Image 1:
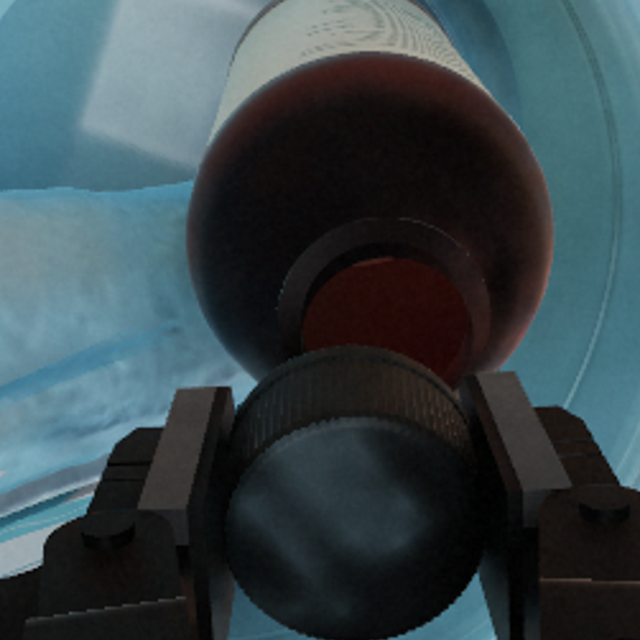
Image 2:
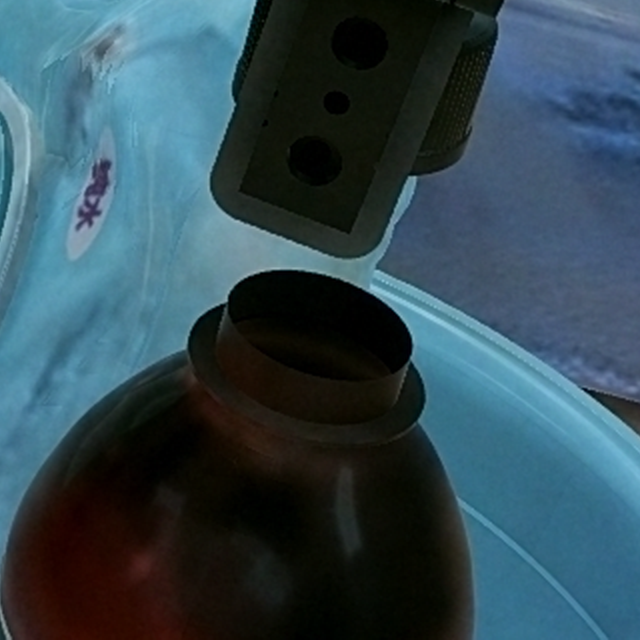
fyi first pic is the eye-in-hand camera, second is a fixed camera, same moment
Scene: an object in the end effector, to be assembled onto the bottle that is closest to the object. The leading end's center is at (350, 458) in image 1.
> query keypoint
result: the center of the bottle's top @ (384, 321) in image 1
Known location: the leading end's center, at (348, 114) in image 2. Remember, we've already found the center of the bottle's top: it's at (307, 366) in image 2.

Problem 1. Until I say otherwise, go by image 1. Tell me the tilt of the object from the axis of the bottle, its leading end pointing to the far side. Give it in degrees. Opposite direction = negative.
0
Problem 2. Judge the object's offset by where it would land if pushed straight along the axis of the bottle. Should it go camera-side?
Yes.
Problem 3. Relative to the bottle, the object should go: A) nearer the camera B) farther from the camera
A
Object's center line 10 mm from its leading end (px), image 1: (353, 500)
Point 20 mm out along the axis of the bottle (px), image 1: (393, 378)
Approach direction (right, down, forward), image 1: [-0.03, -0.33, 0.94]
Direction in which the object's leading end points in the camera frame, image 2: [-0.21, 0.88, 0.43]
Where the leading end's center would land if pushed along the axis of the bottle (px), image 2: (285, 332)
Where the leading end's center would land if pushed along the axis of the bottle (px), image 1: (342, 348)
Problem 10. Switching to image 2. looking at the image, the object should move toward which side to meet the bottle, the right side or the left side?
the right side
